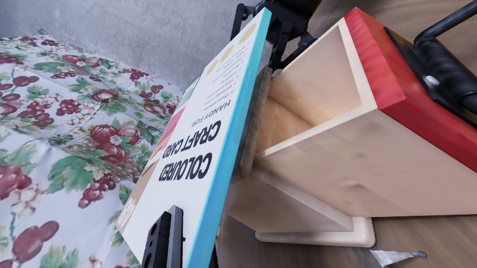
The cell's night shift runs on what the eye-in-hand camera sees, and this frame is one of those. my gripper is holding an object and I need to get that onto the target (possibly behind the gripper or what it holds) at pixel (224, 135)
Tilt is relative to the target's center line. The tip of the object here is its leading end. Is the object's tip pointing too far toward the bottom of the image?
Yes

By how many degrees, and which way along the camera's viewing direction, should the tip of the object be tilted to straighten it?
15.2° toward the camera

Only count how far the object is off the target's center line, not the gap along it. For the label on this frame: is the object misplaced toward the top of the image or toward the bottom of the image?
Bottom

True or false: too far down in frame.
True
